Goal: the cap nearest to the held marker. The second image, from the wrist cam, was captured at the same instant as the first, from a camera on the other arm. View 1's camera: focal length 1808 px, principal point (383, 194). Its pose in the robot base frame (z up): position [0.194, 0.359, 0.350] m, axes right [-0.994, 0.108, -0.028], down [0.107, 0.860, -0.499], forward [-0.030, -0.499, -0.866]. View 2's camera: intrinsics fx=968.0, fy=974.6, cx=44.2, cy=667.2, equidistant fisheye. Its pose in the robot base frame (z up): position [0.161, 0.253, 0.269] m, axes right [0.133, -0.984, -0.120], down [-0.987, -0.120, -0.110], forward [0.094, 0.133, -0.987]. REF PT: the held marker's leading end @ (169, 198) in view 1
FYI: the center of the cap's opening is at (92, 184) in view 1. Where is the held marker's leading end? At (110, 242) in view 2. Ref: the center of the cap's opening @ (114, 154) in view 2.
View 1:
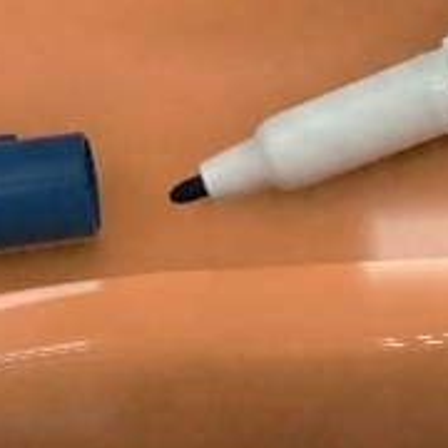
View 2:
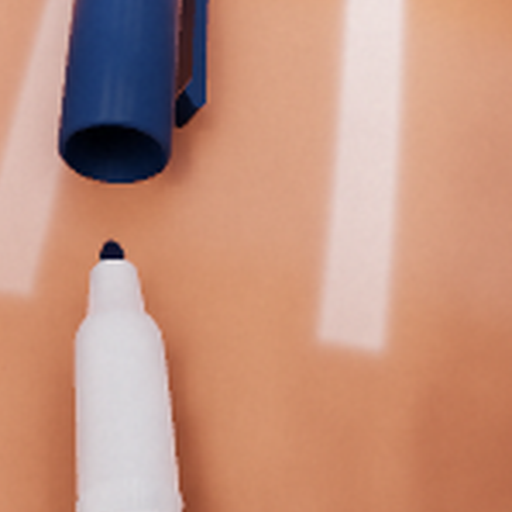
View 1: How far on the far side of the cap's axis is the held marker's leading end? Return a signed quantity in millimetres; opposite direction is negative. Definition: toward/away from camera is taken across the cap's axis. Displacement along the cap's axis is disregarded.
4.0
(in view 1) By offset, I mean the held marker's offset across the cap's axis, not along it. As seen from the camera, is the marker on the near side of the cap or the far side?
far
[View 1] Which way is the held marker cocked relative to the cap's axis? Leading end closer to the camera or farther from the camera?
Farther
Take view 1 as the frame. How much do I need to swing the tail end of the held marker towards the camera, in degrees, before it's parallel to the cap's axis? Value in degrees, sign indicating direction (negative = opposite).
-7
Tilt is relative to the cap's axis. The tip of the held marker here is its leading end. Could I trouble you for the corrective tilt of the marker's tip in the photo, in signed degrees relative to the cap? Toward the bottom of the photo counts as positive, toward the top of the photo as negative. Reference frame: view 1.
-14°
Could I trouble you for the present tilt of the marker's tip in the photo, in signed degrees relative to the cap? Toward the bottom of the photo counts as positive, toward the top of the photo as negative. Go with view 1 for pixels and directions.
+14°
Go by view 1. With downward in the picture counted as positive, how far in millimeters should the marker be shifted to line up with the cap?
-2.5 mm
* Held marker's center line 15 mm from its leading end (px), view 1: (301, 146)
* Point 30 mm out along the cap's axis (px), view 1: (383, 146)
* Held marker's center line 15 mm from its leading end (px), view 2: (119, 361)
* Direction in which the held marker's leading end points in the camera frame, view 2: [-0.01, -0.94, 0.34]
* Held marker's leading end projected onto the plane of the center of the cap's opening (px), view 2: (116, 181)
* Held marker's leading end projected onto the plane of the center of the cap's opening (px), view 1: (99, 207)
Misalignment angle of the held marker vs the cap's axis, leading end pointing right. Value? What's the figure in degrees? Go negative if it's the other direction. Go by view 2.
-7
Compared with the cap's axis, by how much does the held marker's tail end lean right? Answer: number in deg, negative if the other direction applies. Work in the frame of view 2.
7
